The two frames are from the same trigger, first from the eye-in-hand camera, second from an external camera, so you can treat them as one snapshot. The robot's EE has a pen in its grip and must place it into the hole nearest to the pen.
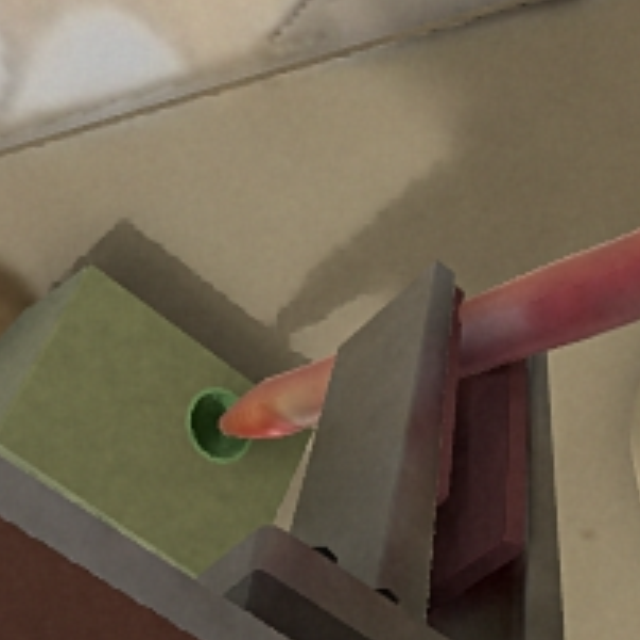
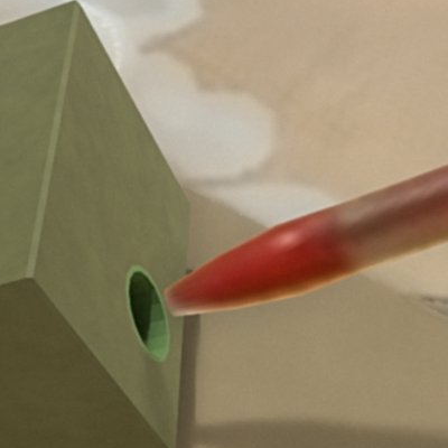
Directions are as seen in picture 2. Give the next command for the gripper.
Swing the pen's tail end 5° down in the image and 2° away from the camera, pivoting on its leading end. Then guide it straight in.
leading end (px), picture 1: (228, 424)
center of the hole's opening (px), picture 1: (219, 425)
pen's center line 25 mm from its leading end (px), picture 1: (291, 401)
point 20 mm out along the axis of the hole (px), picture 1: (275, 401)
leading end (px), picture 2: (171, 302)
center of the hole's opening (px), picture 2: (148, 313)
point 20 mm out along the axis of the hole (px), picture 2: (271, 283)
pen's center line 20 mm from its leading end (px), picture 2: (291, 259)
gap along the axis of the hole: 4 mm
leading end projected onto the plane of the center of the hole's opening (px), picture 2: (145, 309)
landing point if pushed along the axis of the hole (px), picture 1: (217, 429)
